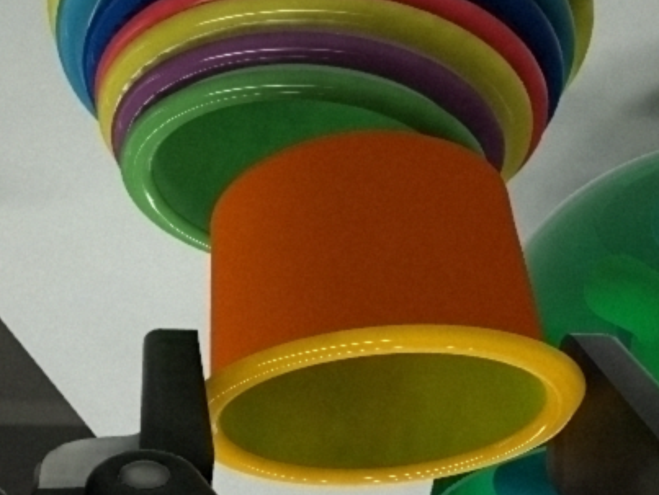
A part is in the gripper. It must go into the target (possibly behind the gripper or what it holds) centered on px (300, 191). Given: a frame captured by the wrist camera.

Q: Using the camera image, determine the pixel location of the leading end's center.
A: [355, 203]
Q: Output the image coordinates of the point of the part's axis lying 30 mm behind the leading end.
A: [378, 396]
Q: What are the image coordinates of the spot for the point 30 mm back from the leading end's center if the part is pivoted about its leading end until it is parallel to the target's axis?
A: [346, 397]
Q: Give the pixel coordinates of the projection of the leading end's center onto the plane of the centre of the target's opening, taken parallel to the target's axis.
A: [357, 172]
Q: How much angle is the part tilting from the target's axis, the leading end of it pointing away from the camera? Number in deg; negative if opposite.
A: 1
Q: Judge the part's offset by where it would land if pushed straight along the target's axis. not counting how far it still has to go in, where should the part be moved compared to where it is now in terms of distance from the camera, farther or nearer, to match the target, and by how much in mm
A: farther, 6 mm
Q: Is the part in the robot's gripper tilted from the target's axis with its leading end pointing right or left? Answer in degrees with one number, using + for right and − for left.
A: -8
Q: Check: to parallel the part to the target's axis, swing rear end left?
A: yes
